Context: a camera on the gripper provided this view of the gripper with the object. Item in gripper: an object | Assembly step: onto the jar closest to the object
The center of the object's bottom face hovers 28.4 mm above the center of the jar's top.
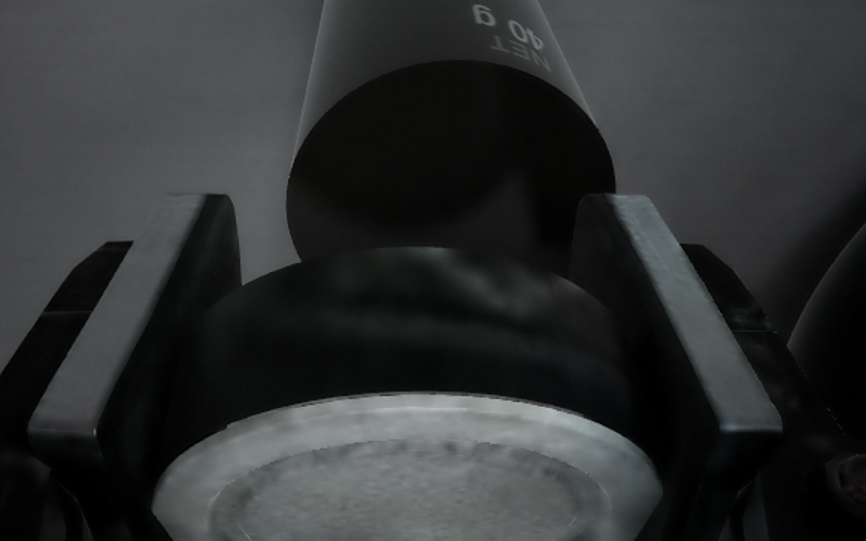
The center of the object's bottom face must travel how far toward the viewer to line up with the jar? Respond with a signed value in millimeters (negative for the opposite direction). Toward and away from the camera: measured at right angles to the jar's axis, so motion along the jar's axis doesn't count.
-0.6
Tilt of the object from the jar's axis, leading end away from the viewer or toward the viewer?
Toward
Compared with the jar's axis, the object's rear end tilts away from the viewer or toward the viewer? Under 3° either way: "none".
Away
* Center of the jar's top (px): (451, 215)
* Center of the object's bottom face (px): (406, 389)
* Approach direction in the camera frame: [-0.04, -0.59, 0.80]
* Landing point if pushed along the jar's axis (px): (401, 215)
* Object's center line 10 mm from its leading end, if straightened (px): (408, 482)
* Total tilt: 12.7°
